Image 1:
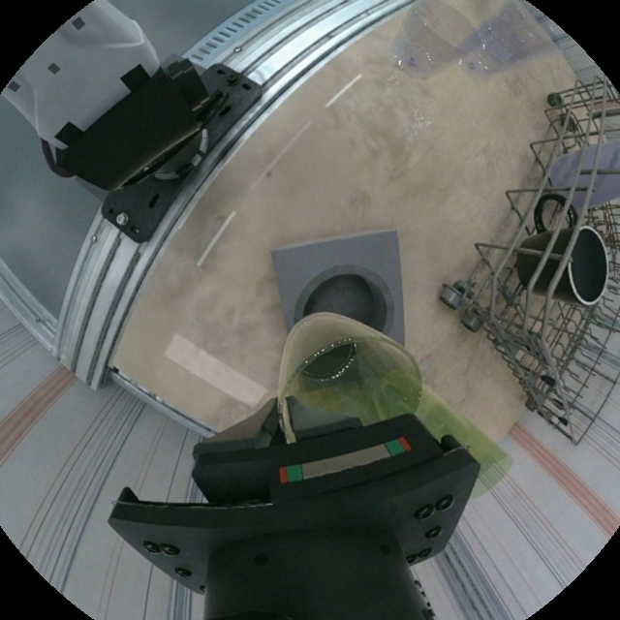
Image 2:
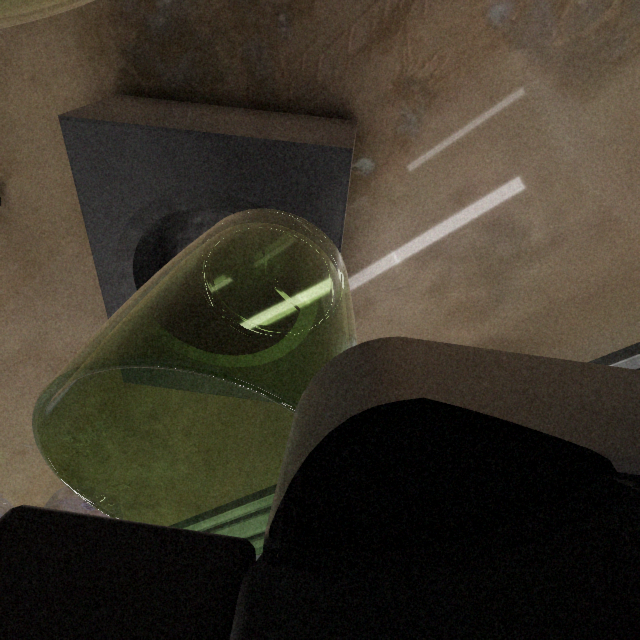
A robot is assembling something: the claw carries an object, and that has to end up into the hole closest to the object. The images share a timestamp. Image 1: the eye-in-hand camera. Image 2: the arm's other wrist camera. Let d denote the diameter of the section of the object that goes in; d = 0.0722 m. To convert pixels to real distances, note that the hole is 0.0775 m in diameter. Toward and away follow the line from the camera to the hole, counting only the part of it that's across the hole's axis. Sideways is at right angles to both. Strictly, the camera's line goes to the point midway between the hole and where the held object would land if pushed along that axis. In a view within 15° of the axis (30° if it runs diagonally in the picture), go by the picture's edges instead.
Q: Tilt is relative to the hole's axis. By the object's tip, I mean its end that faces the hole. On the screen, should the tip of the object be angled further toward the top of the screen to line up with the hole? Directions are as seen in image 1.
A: Yes
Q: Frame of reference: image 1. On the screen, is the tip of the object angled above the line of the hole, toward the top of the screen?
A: No
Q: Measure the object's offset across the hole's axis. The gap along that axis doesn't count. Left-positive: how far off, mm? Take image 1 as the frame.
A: 24.3 mm
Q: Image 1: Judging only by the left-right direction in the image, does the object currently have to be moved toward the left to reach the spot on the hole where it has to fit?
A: No
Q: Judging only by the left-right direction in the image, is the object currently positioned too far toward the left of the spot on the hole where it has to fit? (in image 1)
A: Yes
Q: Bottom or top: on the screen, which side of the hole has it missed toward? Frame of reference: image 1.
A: bottom
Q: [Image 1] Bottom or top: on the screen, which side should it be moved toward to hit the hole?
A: top
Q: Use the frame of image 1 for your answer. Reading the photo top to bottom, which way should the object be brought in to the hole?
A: Toward the top
